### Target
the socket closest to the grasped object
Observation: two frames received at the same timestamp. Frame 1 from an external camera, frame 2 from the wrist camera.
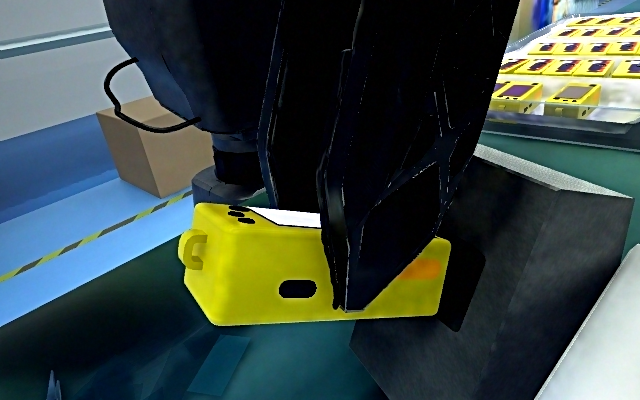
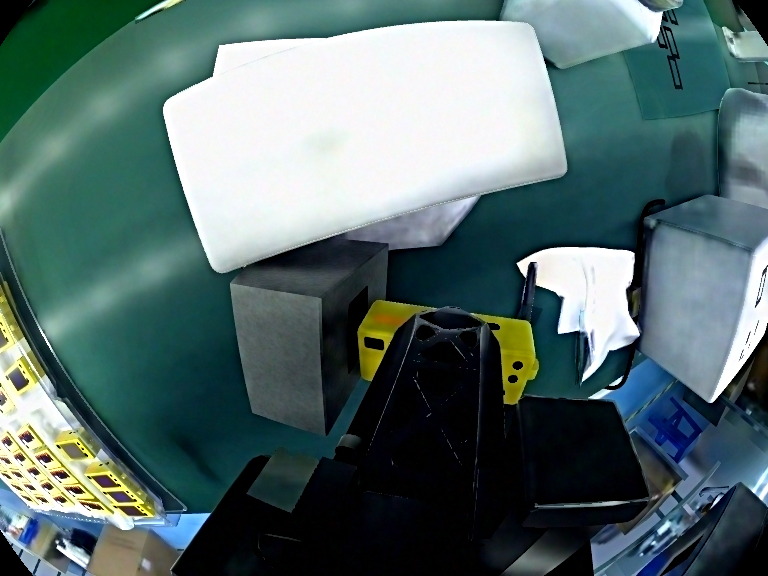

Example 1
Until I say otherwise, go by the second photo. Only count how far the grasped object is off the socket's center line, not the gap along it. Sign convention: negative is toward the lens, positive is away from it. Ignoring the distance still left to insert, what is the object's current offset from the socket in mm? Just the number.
2.9
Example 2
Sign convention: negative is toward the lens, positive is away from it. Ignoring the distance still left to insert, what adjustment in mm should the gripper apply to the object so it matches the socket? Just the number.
-2.9
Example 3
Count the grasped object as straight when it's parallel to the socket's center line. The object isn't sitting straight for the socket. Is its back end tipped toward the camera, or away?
Toward
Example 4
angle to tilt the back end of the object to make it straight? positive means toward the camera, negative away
-2°
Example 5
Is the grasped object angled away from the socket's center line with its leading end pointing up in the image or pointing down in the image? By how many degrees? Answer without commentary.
1 degree up
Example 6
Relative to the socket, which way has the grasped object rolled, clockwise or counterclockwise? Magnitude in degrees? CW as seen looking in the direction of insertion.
11 degrees counterclockwise
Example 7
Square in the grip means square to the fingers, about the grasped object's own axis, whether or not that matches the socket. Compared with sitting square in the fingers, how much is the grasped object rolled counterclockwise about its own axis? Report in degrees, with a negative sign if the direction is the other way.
7
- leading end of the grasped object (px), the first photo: (414, 264)
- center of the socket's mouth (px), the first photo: (434, 269)
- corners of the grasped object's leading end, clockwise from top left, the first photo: (393, 220), (456, 242), (440, 316), (380, 283)
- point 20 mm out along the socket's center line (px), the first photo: (376, 270)
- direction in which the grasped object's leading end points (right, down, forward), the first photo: [0.85, 0.10, 0.51]
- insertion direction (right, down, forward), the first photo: [0.87, 0.07, 0.49]
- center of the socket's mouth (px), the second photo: (358, 328)
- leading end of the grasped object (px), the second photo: (366, 339)
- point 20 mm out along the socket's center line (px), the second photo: (410, 337)
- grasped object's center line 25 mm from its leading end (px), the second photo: (431, 350)
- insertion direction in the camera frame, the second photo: [-0.97, -0.13, 0.21]
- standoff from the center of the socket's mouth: 3.2 mm
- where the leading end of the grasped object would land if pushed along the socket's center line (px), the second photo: (358, 338)
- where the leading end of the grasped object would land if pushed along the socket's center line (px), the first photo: (423, 264)
